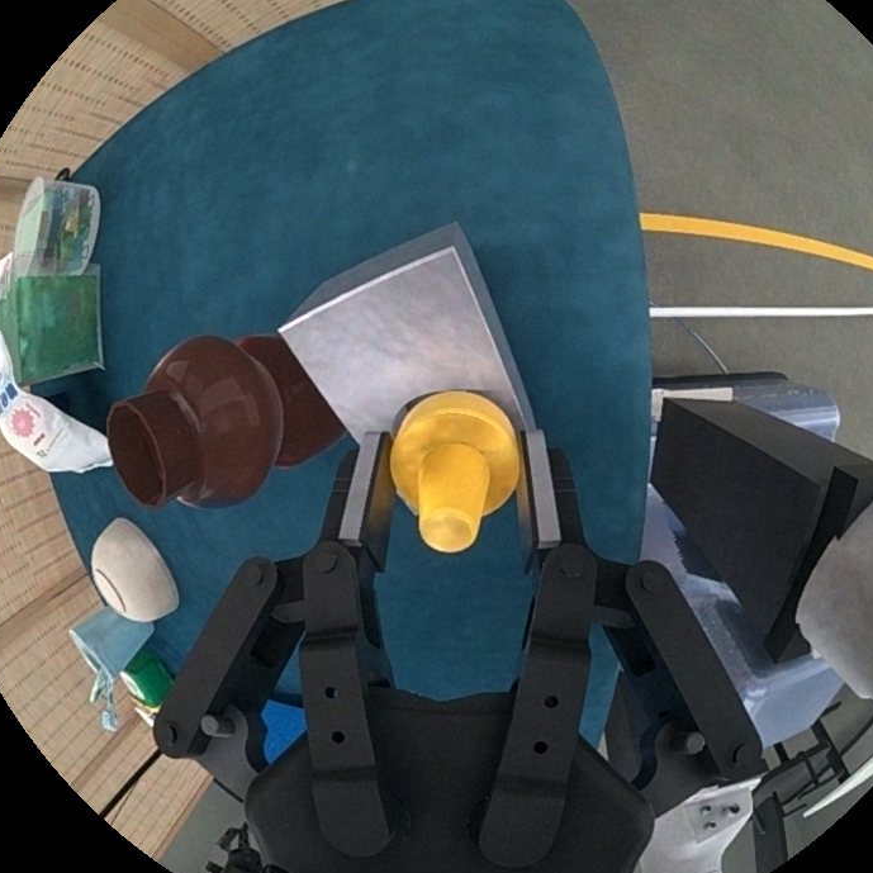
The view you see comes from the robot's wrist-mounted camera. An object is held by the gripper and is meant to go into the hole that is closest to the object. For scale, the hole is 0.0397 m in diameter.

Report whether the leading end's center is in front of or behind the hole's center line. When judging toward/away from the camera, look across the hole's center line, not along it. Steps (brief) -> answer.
Leading end at [457, 444], hole at [446, 437]
Gap along the axis ≈ 8.0 mm
Pushed straight in, it lands at [457, 429]
Its miss has a component of 8.3 px toward the viewer
Scale that way ≈ 2.15 px/mm
Offset = 8.3 / 2.15 = 3.9 mm
Answer: In front
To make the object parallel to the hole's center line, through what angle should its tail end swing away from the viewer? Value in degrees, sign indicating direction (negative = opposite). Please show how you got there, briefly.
If it were straight, the object would be seen about 42° from end-on
It's seen about 28° from end-on
Its tail end leans 42 - 28 = 14° toward the viewer, so its leading end points away from the viewer
Answer: 14
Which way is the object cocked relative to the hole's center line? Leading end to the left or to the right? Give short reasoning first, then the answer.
Leading end at [457, 444]
30 mm back along its center line: [451, 497]
If it were straight, that would be at [455, 517]
The difference has a component of 4.8 px to the left
At about 3.71 px/mm, that's 4.8 / 3.71 = 1.3 mm
Its tail end leans asin(1.3 / 30) = 2° that way, so its leading end points to the right
Answer: Right
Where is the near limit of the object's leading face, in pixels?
[460, 390]
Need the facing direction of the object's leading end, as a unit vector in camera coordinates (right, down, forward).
[0.01, -0.39, 0.92]
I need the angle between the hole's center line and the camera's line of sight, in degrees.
41
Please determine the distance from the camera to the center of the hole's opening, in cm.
13.4 cm
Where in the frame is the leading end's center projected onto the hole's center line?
[445, 452]
